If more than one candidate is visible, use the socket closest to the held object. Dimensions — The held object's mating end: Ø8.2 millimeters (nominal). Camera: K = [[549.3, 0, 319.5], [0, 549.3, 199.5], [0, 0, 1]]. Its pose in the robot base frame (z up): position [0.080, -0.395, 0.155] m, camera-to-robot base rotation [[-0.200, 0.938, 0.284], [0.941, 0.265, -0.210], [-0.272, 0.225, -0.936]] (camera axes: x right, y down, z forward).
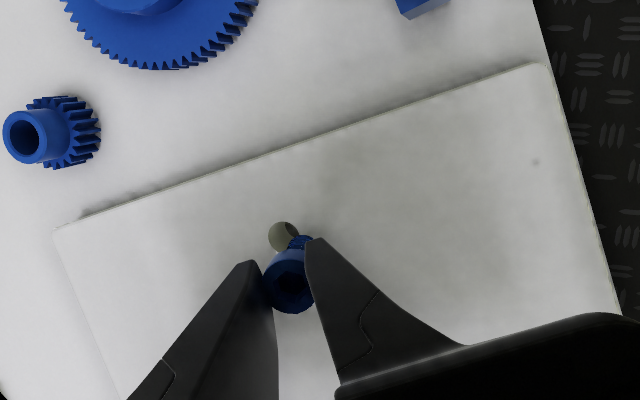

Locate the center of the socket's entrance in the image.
(283, 237)
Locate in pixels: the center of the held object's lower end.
(303, 249)
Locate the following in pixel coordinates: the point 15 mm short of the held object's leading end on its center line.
(296, 267)
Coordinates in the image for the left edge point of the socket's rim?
(268, 236)
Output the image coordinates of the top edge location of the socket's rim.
(283, 221)
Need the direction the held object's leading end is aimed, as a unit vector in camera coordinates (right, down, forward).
[0.07, -0.21, 0.97]
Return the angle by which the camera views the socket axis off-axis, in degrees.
26
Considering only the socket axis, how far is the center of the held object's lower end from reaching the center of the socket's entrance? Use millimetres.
2 mm
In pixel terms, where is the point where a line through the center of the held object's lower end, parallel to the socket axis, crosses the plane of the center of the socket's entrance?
(305, 246)
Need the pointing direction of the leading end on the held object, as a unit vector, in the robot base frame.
[0.06, -0.19, -0.98]
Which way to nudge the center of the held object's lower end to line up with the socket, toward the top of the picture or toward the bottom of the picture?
Up
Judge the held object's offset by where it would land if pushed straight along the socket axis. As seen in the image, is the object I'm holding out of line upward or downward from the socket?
downward
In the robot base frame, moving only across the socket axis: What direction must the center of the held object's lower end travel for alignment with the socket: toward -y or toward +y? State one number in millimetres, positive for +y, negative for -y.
-7
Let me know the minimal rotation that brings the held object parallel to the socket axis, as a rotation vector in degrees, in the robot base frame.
[11, 4, 0]
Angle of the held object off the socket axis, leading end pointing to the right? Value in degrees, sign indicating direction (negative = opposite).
-12
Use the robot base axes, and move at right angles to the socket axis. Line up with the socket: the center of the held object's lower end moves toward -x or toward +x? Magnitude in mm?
1 mm -x
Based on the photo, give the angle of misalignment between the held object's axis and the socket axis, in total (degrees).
12
